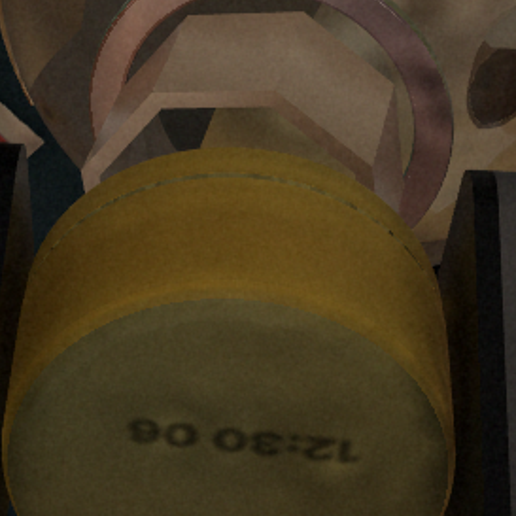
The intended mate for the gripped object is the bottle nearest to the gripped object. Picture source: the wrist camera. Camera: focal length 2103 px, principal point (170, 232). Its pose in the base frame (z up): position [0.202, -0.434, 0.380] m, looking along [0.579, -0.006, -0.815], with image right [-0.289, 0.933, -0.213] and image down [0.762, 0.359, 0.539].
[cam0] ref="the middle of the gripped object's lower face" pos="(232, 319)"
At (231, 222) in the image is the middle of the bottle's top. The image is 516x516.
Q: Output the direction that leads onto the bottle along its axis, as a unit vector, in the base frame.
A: [0.00, 0.00, -1.00]

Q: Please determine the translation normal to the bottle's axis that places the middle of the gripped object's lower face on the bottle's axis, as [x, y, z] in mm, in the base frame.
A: [2.6, -2.3, 0.0]

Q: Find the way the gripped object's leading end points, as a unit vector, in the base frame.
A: [0.02, -0.17, -0.99]

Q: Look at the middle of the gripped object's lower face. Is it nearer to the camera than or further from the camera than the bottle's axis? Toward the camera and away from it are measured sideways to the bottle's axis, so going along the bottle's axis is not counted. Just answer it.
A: Nearer

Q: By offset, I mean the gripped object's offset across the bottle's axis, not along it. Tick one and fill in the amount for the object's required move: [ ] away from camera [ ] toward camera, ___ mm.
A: Away from camera, 2.5 mm

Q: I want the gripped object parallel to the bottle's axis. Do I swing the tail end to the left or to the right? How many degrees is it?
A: 10° left

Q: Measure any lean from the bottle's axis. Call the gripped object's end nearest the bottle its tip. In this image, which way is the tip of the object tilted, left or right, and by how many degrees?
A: Left, 10 degrees

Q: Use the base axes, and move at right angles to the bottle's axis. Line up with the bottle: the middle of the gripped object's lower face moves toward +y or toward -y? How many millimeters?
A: 2.3 mm -y

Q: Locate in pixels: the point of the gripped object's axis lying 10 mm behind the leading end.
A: (228, 408)

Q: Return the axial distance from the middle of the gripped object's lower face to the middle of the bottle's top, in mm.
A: 15.4

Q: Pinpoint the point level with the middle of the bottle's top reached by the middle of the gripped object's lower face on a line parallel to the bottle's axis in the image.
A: (269, 207)

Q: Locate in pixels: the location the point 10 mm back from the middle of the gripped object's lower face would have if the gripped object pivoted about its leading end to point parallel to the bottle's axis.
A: (204, 403)

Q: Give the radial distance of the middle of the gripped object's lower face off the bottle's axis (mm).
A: 3.5
